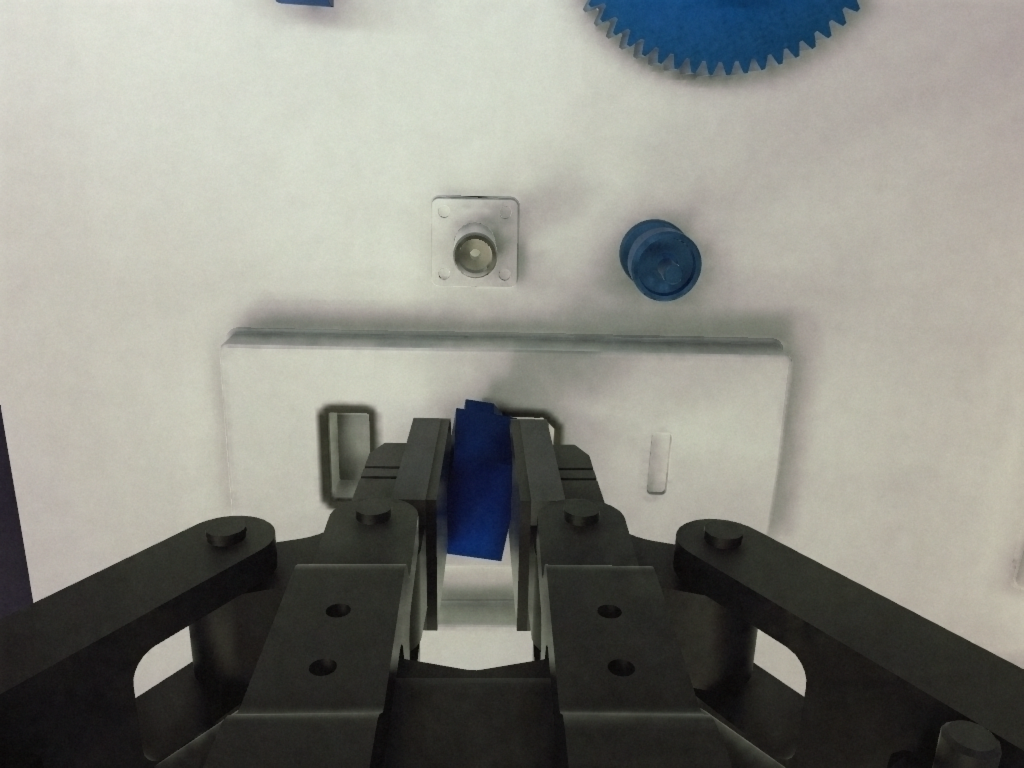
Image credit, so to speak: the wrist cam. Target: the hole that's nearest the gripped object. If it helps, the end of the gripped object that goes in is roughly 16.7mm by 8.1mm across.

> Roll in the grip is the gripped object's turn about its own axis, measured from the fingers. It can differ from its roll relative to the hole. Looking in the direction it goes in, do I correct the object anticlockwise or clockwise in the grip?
anticlockwise
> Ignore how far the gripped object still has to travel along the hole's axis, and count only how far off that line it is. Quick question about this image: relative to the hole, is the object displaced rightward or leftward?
It's displaced leftward.
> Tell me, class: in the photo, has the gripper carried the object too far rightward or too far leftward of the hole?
It has carried it too far leftward.
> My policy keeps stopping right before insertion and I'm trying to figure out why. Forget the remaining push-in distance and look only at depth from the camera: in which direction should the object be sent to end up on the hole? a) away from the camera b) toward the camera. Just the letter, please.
a
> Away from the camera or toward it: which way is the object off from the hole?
toward
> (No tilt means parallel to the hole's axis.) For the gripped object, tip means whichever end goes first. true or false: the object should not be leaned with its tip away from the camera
false
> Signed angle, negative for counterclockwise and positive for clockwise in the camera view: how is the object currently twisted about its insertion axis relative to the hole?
9°
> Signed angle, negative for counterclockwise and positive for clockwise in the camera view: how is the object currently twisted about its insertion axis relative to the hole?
9°
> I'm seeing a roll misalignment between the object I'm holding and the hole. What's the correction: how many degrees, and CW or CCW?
9° CCW
